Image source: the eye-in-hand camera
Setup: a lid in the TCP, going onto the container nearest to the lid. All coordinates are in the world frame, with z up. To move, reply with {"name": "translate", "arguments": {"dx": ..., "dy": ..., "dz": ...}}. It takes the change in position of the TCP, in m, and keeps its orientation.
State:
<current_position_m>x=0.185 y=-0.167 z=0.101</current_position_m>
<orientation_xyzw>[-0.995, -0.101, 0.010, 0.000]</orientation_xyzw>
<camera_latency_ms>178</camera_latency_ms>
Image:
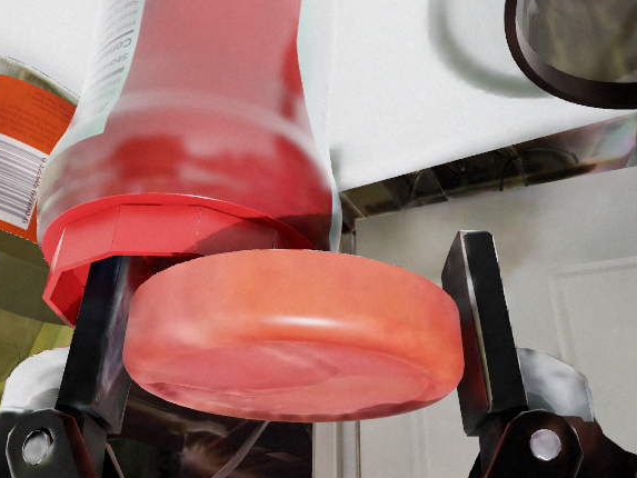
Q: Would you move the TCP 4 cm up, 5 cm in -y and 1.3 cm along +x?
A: {"name": "translate", "arguments": {"dx": 0.013, "dy": -0.050, "dz": 0.040}}

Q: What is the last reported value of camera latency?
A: 178 ms
